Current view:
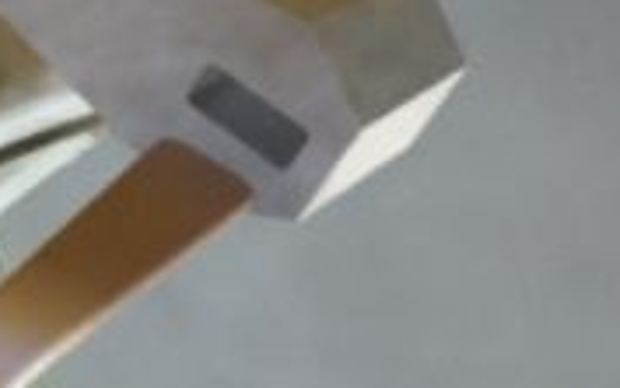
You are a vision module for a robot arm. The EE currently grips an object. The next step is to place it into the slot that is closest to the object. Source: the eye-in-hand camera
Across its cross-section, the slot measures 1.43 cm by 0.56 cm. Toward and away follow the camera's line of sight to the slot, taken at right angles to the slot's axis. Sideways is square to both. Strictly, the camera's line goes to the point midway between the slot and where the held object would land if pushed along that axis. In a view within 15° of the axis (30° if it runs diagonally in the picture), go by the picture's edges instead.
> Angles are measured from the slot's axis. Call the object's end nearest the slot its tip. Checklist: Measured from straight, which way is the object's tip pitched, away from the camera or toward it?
The tip is pitched 3° away from the camera.

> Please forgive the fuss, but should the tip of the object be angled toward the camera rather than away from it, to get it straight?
Yes

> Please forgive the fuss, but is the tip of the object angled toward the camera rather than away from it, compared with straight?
No

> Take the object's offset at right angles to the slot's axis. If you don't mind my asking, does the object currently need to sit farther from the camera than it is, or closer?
farther

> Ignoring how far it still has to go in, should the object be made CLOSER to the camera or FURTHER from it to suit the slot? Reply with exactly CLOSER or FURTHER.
FURTHER

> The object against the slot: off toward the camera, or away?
toward the camera

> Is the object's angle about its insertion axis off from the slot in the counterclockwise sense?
Yes.

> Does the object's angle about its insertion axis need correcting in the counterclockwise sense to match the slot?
No.

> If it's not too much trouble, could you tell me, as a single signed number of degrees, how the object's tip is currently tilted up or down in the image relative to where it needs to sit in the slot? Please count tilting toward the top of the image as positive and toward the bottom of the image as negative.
+4°

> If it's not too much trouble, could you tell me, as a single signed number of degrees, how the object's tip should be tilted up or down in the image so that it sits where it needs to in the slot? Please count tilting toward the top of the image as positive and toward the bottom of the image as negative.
-4°

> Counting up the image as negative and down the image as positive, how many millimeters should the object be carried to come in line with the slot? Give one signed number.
-3.2 mm
